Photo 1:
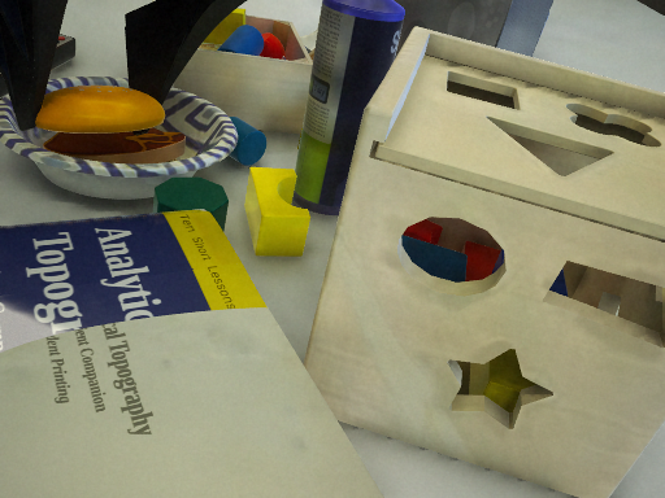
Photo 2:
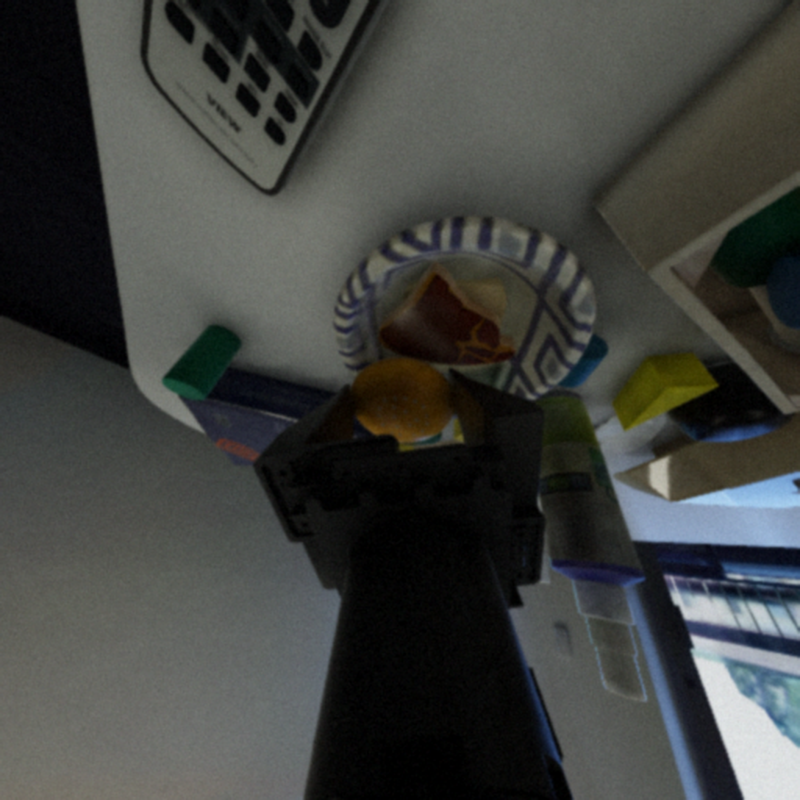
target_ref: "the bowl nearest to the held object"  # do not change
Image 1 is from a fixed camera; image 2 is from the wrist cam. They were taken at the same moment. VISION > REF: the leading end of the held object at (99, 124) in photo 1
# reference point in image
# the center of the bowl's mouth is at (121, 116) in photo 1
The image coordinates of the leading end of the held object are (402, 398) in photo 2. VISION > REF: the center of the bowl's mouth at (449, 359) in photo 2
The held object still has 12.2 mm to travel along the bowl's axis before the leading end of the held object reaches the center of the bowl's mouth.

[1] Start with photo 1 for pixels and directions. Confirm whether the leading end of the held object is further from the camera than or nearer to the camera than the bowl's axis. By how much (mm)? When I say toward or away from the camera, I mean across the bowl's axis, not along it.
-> nearer, 41 mm

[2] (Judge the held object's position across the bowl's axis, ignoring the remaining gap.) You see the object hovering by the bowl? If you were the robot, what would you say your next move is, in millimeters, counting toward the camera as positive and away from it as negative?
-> -41 mm

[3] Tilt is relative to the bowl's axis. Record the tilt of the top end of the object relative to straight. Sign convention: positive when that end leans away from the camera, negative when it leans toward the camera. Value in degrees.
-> 15°

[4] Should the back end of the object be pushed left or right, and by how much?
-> Right, 5°

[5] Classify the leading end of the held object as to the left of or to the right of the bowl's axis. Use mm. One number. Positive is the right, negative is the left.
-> -13

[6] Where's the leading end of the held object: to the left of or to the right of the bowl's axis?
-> left
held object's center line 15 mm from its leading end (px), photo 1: (96, 97)
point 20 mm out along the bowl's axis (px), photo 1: (121, 87)
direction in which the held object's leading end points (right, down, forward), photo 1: [-0.04, 0.94, 0.35]
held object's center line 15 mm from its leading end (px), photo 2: (400, 413)
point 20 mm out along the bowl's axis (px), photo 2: (448, 383)
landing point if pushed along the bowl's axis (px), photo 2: (404, 385)
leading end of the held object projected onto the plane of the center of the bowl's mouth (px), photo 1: (99, 143)
